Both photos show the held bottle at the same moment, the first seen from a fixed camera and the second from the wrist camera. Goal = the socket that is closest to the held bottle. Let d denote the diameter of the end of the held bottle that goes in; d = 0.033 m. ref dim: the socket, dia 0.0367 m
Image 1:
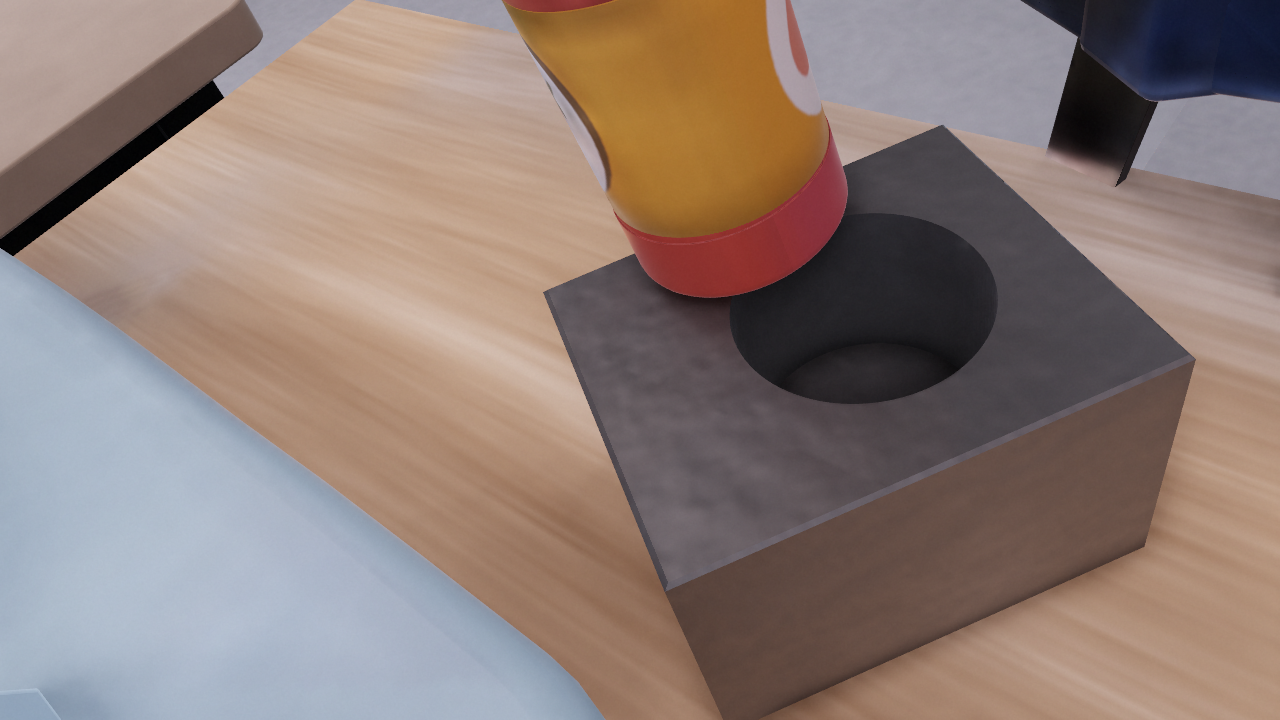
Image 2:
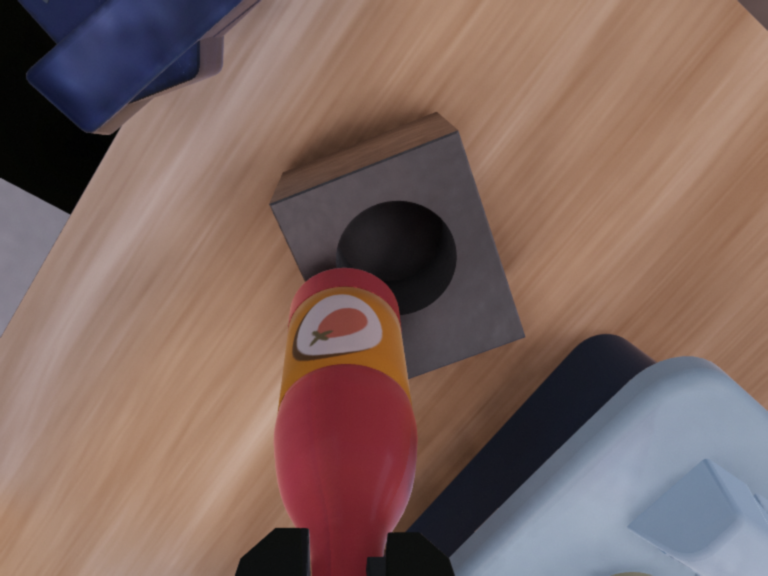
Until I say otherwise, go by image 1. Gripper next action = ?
Tilt the held bottle's tail end 8.3° right, pivoting on its leading end. Move the held bottle 14.7 mm right and 16.5 mm toward the camera. Then slide it straight in.

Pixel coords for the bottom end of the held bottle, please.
(741, 221)

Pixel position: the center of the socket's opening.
(858, 300)

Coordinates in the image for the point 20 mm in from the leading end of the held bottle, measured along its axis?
(698, 117)

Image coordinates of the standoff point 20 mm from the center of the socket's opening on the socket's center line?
(847, 190)

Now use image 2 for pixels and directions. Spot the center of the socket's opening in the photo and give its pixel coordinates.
(396, 260)

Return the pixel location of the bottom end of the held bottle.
(344, 313)

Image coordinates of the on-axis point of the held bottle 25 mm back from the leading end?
(344, 362)

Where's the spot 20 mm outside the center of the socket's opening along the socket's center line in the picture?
(402, 284)

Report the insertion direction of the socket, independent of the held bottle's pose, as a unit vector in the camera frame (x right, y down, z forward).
[-0.06, -0.37, 0.93]

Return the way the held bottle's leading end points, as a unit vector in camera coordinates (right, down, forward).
[-0.06, -0.50, 0.86]

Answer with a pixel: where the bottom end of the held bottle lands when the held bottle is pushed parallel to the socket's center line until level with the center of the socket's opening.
(344, 307)

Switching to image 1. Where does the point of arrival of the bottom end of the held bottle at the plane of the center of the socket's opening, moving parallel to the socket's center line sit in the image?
(746, 241)
